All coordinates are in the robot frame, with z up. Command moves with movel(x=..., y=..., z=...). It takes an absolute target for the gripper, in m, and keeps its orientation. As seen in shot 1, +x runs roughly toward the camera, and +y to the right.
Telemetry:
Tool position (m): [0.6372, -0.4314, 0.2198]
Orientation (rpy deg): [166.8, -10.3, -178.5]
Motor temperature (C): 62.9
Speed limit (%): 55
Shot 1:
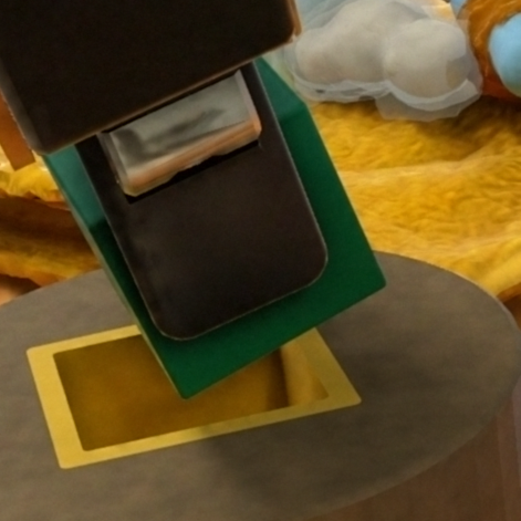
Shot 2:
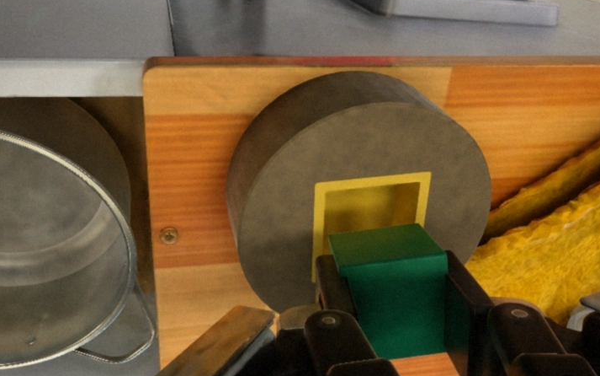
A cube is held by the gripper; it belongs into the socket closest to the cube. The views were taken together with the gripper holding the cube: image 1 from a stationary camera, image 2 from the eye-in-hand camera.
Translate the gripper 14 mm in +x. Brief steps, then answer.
Now at [0.6372, -0.4314, 0.2198]
Move by [0.0140, 0.0000, 0.0000]
x: 0.6372 + 0.0140 = 0.6512
y: -0.4314 + 0.0000 = -0.4314
z: 0.2198 + 0.0000 = 0.2198
Answer: movel(x=0.6512, y=-0.4314, z=0.2198)
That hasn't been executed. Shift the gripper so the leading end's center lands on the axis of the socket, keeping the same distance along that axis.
movel(x=0.6371, y=-0.4414, z=0.2198)
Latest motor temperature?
62.9 C
